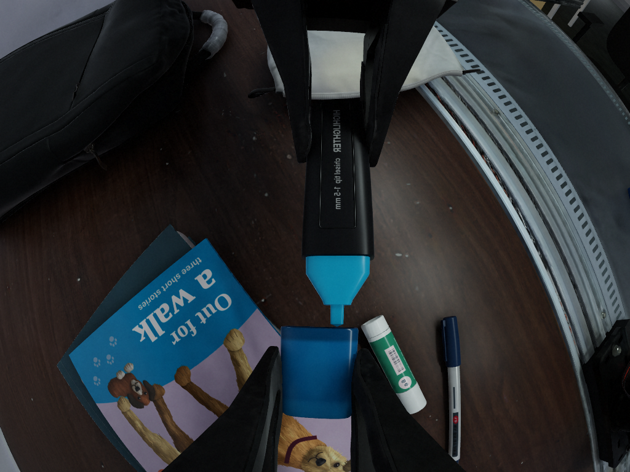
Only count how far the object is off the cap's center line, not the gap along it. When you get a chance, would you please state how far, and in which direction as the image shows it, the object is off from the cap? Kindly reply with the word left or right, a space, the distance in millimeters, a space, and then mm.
right 6.1 mm
